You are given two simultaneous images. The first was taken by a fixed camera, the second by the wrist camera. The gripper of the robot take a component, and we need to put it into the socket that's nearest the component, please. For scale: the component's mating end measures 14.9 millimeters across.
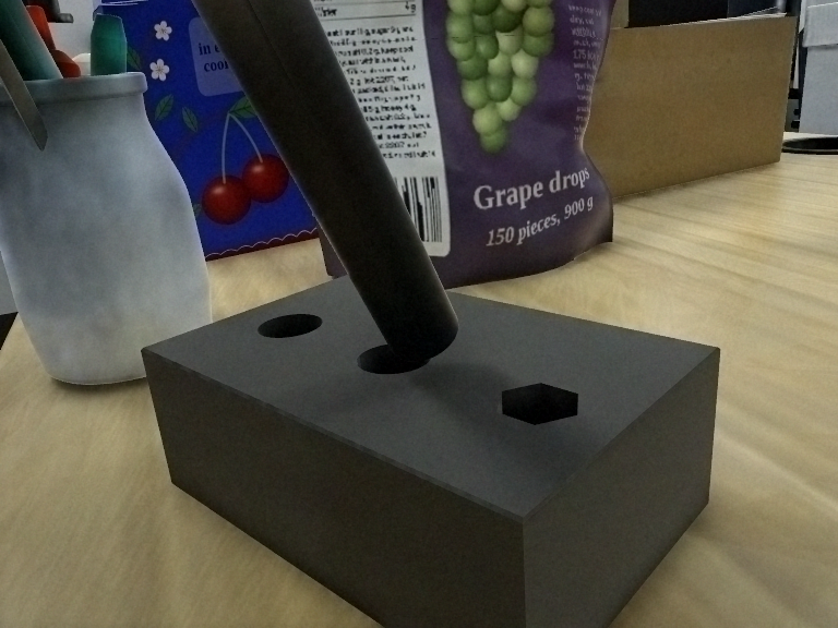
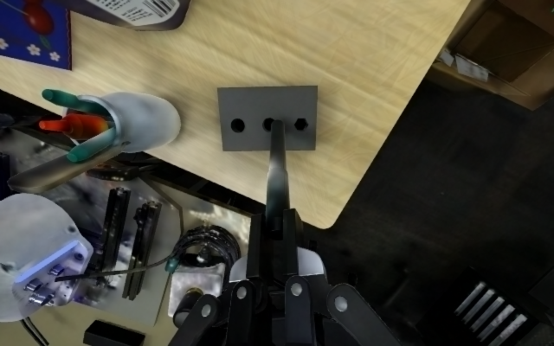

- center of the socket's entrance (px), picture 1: (394, 357)
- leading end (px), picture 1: (425, 335)
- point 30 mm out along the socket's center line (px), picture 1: (380, 222)
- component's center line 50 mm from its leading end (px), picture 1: (315, 123)
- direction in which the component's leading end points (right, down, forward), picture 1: [0.35, 0.69, 0.63]
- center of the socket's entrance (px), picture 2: (269, 125)
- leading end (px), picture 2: (277, 125)
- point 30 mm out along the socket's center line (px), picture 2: (267, 126)
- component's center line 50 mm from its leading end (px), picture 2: (277, 152)
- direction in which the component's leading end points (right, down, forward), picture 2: [0.00, -0.68, 0.74]
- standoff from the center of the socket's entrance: 7 mm
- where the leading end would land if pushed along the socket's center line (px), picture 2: (277, 125)
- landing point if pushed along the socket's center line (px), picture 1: (427, 368)
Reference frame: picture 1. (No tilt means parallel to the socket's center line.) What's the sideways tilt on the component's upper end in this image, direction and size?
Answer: Left, 18°
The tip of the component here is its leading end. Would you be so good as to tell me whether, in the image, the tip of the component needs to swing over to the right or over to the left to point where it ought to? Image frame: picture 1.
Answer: It needs to swing 18° over to the left.
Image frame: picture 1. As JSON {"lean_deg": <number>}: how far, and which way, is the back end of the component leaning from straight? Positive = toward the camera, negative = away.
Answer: {"lean_deg": 20}
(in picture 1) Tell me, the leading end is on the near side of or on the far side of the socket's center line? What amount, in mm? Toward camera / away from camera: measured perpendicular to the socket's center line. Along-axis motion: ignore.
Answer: near side, 7 mm
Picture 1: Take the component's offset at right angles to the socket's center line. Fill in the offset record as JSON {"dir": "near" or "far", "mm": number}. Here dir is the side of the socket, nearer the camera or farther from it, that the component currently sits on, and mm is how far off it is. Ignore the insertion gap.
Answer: {"dir": "near", "mm": 7}
